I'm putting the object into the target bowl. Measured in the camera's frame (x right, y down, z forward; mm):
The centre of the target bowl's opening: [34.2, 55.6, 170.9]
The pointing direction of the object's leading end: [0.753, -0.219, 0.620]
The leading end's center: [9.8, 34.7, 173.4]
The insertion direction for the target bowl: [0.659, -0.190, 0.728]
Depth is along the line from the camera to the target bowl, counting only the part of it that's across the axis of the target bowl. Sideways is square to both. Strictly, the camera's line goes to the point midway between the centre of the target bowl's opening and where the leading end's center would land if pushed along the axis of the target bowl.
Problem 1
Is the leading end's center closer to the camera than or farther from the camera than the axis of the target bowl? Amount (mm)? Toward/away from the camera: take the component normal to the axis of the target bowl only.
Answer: farther, 2.4 mm
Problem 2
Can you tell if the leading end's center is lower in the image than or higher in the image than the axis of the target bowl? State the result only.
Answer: higher
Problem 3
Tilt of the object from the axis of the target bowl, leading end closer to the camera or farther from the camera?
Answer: closer
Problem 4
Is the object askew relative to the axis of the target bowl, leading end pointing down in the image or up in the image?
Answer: down
